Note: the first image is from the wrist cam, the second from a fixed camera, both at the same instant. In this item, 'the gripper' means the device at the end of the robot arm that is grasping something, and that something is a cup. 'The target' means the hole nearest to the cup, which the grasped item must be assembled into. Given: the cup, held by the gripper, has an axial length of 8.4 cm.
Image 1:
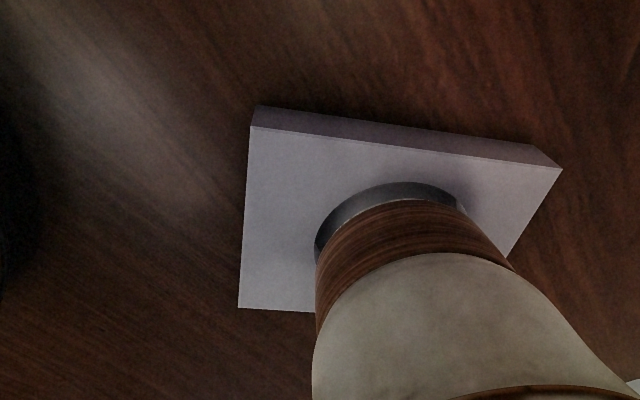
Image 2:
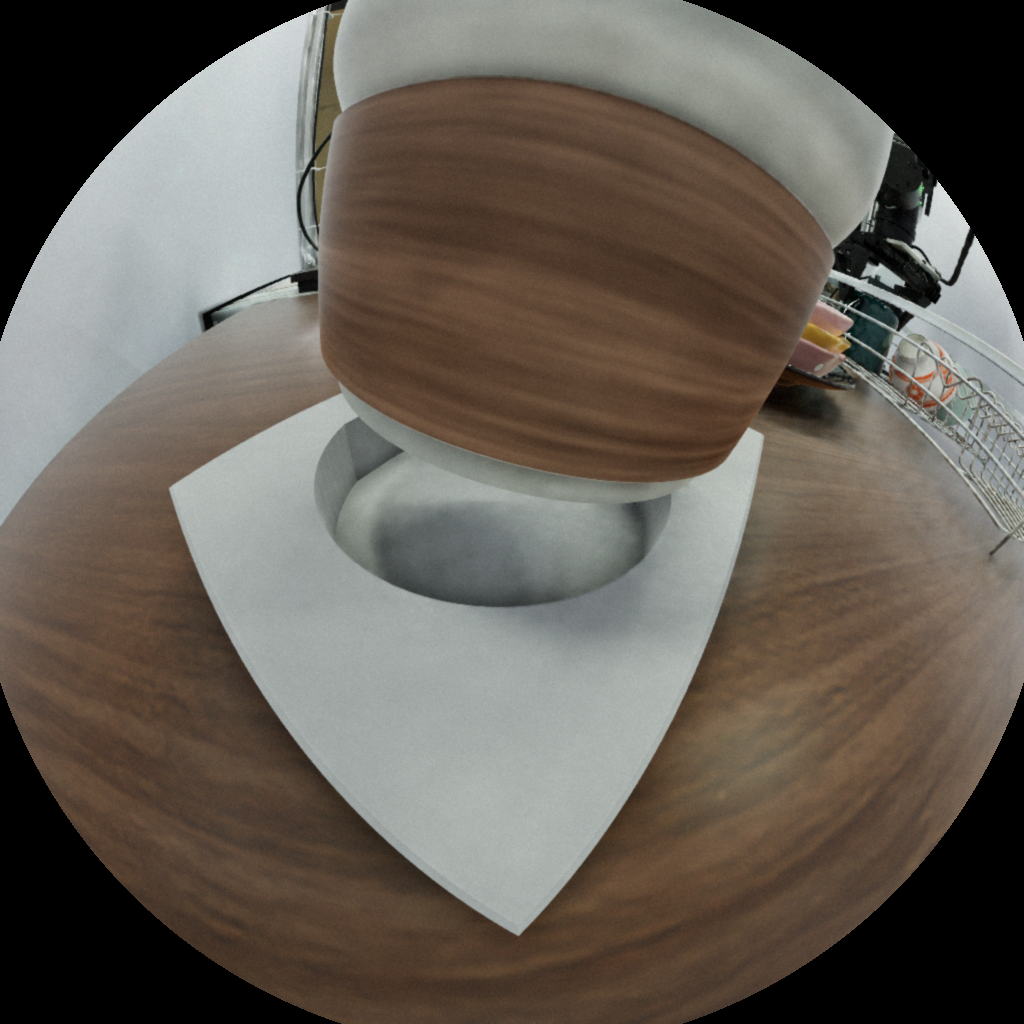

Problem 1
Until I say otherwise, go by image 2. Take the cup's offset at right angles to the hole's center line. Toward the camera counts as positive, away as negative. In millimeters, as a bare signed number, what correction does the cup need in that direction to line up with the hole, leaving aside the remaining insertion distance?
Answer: -0.6
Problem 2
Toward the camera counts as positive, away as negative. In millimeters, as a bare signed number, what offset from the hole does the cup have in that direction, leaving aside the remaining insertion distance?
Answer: 0.6
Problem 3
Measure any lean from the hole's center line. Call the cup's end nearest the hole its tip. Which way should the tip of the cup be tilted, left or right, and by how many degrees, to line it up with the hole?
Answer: Right, 8 degrees
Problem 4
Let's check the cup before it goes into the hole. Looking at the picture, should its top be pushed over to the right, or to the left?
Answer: Left
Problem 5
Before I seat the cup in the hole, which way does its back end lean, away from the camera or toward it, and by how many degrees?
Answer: Toward the camera, by 2 degrees.
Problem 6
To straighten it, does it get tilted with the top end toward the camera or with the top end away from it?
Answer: Top away
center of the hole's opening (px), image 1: (391, 248)
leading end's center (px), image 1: (398, 267)
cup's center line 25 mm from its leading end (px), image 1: (415, 312)
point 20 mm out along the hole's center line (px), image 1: (402, 281)
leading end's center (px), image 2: (532, 372)
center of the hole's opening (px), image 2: (494, 449)
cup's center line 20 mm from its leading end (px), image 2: (563, 263)
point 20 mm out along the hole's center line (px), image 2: (500, 354)
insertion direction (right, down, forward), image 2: [-0.07, 0.72, 0.69]
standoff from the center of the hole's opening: 17.3 mm
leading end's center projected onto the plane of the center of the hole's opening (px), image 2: (523, 453)
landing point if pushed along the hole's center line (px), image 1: (389, 239)
